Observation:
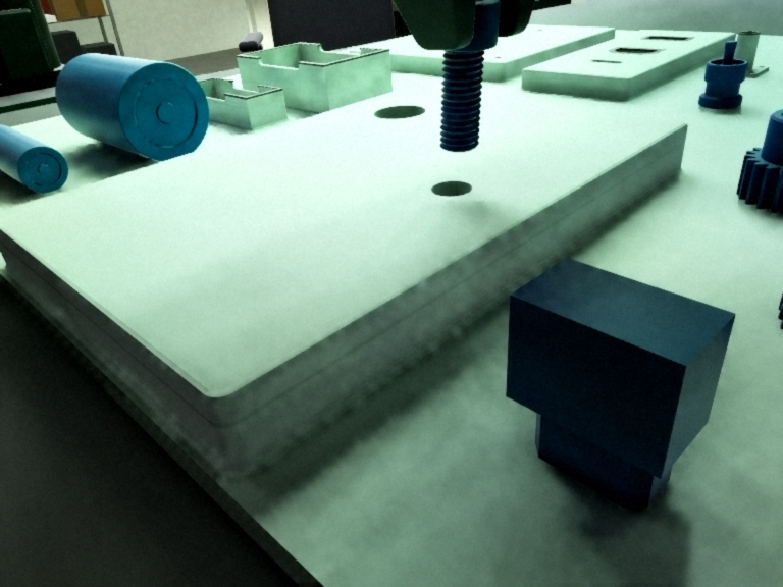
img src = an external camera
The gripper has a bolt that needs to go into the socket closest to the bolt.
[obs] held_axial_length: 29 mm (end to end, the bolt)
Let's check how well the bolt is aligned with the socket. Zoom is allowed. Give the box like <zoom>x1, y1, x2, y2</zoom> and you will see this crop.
<zoom>360, 20, 570, 230</zoom>
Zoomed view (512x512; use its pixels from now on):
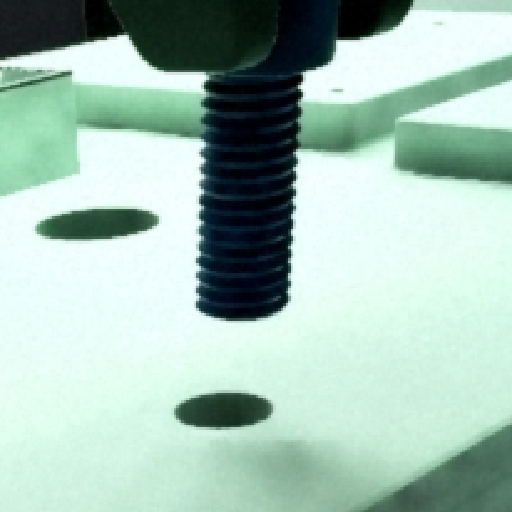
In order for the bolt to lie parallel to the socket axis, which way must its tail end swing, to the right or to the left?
left
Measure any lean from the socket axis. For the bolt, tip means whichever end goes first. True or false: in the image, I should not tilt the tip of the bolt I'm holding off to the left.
True
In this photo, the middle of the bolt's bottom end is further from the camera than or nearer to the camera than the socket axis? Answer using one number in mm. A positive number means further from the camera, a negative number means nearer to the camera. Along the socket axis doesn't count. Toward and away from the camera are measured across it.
-2
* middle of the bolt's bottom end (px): (242, 306)
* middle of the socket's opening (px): (223, 409)
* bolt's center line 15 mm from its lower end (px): (250, 129)
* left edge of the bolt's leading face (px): (195, 305)
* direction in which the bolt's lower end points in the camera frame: [0.02, 0.83, 0.56]
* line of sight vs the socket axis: 69 degrees
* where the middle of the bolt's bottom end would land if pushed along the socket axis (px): (244, 414)
